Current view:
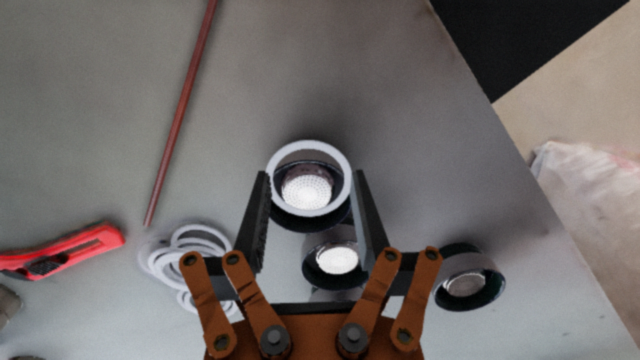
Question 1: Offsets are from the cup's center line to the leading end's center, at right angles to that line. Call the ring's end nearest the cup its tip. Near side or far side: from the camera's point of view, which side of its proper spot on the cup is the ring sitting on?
Near side
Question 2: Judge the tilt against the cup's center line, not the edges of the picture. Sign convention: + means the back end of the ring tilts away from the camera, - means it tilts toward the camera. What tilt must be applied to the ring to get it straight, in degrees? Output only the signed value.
+4
